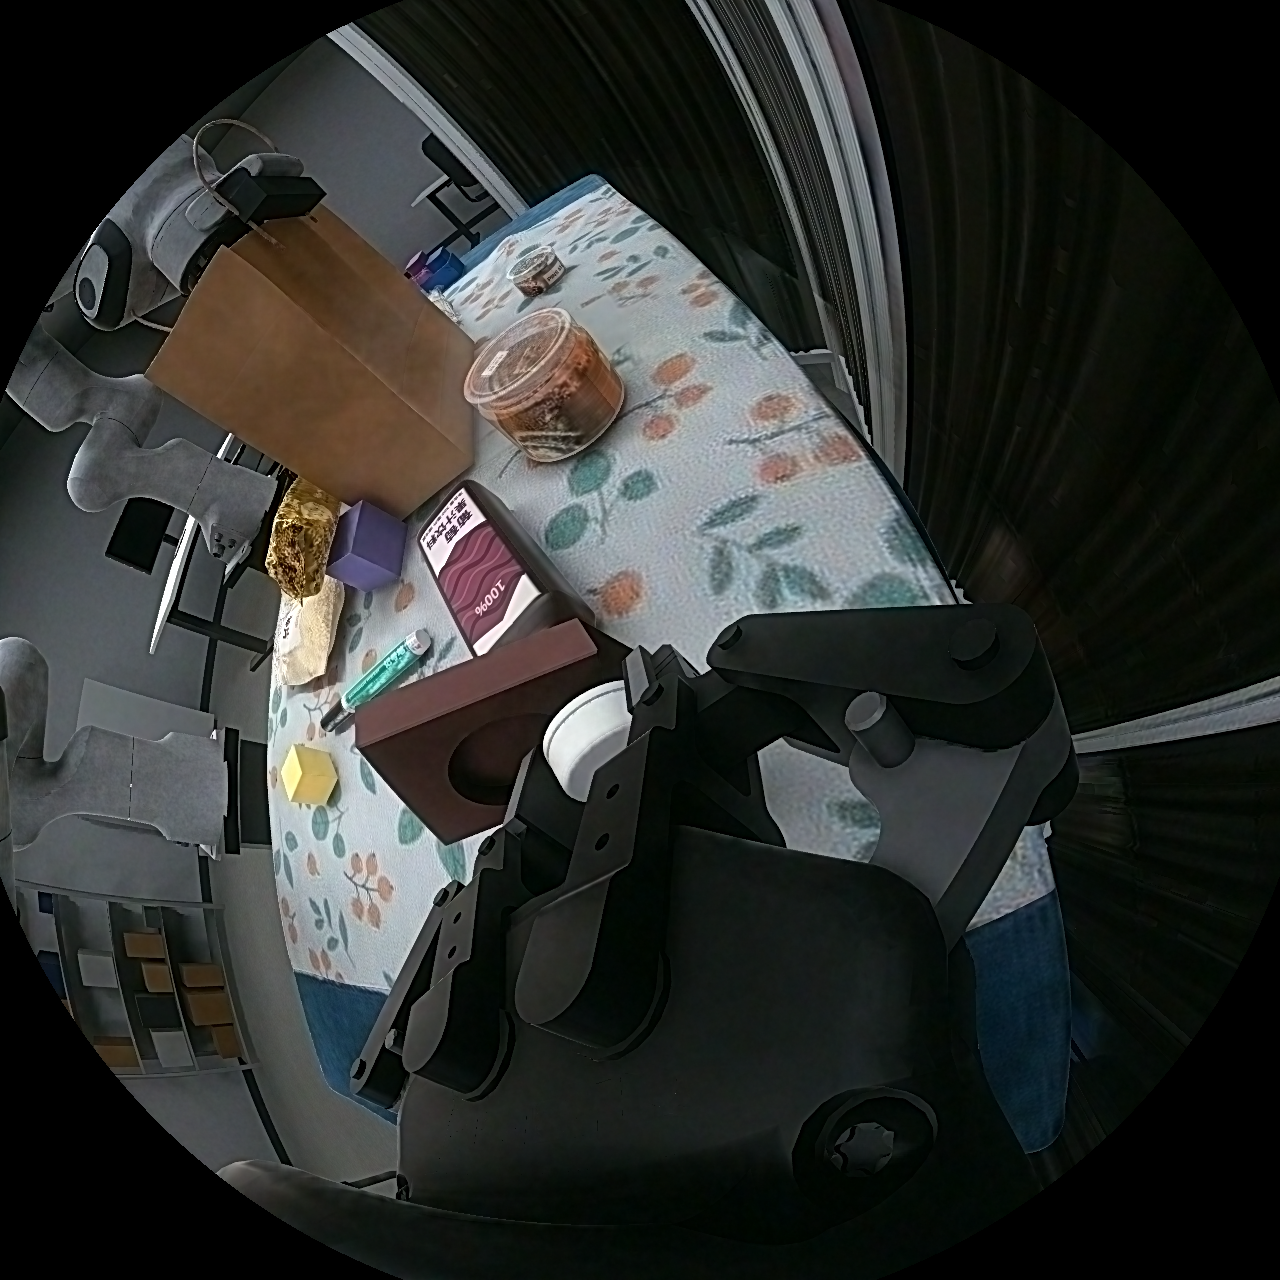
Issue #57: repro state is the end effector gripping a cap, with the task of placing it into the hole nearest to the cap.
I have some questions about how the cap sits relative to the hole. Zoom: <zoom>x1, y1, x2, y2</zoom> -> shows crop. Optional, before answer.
<zoom>360, 480, 770, 890</zoom>
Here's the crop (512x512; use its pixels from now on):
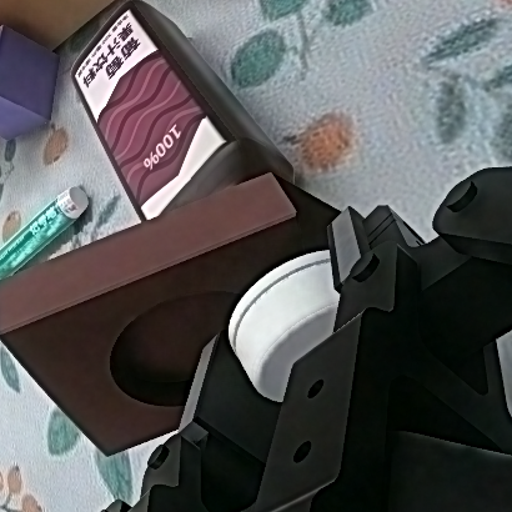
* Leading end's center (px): [303, 309]
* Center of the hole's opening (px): [194, 354]
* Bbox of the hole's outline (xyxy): [109, 290, 273, 406]
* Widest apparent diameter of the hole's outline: 169 px
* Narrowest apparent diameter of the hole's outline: 108 px
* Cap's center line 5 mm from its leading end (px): [313, 325]
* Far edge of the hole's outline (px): [219, 395]
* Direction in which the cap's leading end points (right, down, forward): [-0.47, -0.60, 0.65]

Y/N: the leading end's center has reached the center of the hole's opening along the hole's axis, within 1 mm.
No
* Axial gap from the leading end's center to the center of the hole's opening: 9 mm
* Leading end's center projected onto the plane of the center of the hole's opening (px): [289, 284]
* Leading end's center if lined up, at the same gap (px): [203, 380]

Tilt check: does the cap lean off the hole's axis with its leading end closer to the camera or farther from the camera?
Closer

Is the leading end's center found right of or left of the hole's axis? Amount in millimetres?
Right, 29 mm

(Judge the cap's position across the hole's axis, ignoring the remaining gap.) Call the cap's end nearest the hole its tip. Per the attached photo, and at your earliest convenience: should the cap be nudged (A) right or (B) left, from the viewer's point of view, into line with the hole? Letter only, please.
B

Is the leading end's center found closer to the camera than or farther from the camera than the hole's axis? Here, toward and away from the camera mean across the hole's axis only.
Closer

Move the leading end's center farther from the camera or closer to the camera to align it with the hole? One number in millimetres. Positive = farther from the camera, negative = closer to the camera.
9
